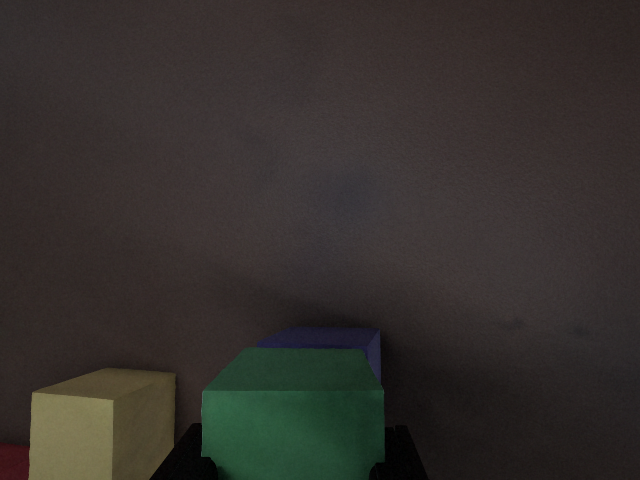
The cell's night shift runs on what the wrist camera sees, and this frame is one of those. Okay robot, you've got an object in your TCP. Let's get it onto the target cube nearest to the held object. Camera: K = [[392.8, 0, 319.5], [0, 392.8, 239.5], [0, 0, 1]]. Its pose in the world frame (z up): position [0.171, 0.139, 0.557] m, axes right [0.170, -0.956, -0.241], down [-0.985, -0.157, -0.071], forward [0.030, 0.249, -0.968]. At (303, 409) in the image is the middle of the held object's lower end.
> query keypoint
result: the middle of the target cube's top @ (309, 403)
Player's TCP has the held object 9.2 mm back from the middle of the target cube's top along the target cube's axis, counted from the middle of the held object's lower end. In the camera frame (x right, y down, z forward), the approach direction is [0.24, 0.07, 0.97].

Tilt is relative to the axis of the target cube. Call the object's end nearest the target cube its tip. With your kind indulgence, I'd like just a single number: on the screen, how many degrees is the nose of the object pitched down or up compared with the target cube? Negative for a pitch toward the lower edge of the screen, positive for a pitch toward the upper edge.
+2°

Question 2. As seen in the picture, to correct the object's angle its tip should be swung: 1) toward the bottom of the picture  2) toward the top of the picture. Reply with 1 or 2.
1

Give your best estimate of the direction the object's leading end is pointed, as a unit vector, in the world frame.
[0.00, 0.23, -0.97]

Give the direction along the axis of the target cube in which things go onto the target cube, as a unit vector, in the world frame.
[0.00, 0.00, -1.00]
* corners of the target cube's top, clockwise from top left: (255, 340), (368, 345), (369, 473), (253, 459)
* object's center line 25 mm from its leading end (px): (300, 432)
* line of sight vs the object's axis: 21 deg
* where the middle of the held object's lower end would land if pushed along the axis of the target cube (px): (308, 402)
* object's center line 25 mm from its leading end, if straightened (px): (286, 429)
